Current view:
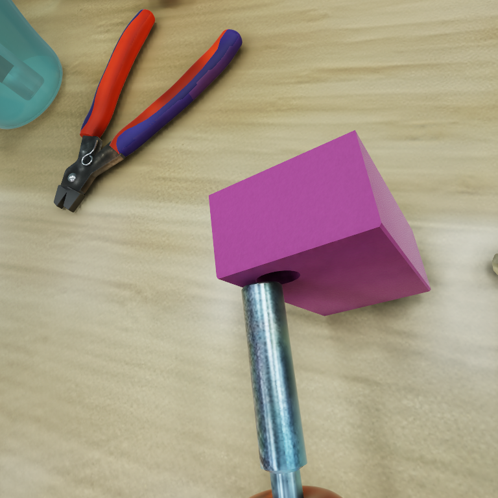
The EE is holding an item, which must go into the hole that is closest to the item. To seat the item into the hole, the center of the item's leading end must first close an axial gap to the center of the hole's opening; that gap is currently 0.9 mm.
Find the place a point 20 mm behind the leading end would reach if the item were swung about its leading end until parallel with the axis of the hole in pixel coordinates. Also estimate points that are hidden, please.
x=273, y=368
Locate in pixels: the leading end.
x=261, y=286
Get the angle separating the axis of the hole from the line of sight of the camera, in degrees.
73
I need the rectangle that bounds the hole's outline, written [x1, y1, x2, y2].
[255, 270, 300, 285]
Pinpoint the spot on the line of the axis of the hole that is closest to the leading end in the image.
x=278, y=281
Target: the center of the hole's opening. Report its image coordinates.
x=277, y=278
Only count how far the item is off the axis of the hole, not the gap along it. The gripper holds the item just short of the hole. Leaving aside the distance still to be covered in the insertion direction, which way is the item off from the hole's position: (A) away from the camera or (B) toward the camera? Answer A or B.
A
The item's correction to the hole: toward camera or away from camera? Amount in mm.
Toward camera, 1.4 mm.
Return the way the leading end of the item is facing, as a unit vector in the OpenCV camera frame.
[-0.11, -0.94, 0.31]
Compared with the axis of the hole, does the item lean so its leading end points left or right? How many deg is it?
1° right
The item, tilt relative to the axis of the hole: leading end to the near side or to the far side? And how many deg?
4° to the near side
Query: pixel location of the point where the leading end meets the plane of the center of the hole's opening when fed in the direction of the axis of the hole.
x=261, y=282
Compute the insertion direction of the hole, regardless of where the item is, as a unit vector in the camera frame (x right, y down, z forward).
[-0.12, -0.92, 0.38]
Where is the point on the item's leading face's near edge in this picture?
x=260, y=281
